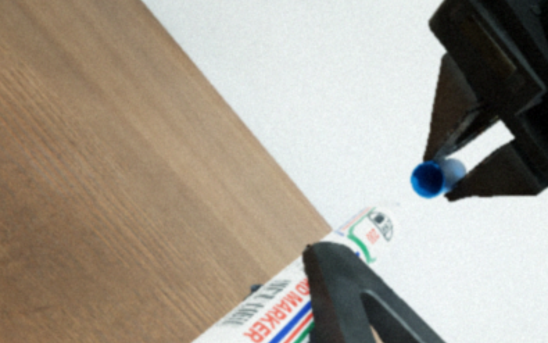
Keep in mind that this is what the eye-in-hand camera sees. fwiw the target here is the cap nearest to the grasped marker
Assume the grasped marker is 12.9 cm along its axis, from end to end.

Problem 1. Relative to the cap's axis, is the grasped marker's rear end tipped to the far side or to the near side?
near side

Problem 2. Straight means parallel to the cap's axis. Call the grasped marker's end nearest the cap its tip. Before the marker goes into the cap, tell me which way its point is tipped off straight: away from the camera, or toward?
Away

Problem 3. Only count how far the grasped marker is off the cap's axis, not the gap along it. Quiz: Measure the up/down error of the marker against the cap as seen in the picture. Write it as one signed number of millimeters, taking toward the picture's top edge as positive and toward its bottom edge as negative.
-5.9 mm

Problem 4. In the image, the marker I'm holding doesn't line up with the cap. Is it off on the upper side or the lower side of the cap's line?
lower

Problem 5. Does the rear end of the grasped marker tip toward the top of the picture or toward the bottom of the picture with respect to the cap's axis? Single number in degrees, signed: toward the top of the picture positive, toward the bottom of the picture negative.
-8

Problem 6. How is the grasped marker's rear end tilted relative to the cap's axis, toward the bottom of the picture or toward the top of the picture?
down

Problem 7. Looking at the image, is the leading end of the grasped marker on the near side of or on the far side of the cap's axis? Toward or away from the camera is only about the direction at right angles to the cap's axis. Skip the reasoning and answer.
far side

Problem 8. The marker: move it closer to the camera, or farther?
Closer

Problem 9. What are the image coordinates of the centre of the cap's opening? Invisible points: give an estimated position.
[427, 180]

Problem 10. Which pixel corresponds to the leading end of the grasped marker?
[397, 205]

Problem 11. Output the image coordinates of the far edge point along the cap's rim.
[413, 184]

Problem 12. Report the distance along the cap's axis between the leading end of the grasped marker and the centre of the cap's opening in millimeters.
25.7 mm

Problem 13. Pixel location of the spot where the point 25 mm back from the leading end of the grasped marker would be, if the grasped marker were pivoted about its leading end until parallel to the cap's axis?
[369, 215]

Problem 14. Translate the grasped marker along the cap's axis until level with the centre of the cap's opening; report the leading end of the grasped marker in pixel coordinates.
[420, 197]
